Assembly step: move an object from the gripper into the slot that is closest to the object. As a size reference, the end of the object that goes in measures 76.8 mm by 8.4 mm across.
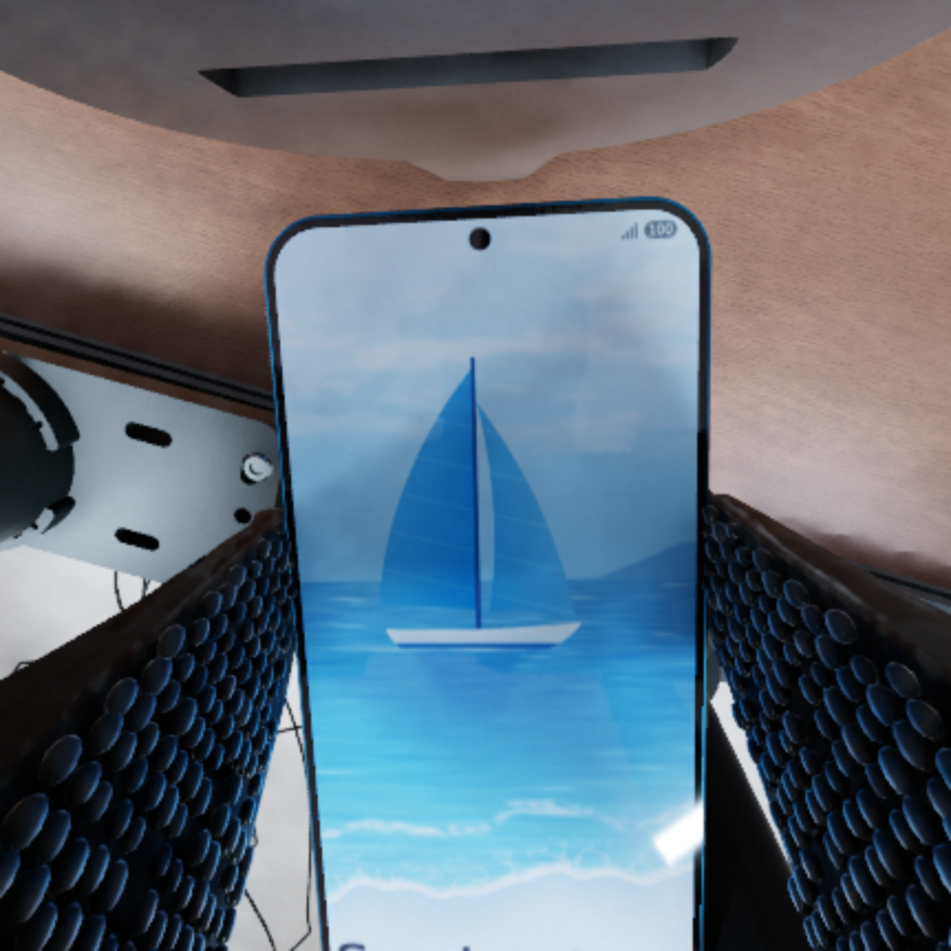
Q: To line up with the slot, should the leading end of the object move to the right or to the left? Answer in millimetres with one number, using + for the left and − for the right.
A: 3.2
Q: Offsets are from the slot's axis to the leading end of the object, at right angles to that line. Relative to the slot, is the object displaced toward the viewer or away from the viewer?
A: Away from the viewer
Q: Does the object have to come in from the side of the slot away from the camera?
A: Yes
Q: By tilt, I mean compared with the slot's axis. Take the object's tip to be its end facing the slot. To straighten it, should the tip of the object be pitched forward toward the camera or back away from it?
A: The tip should be pitched forward toward the camera.
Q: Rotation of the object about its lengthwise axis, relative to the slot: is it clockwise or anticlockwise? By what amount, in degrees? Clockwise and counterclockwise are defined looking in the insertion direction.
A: 1° clockwise
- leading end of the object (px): (485, 207)
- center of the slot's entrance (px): (462, 70)
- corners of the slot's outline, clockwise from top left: (193, 70), (747, 35), (710, 70), (237, 97)
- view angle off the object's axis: 77°
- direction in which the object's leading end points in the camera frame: [-0.03, -0.99, -0.11]
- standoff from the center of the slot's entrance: 20.4 mm
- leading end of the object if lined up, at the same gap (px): (466, 206)
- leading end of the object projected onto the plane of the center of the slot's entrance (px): (482, 75)
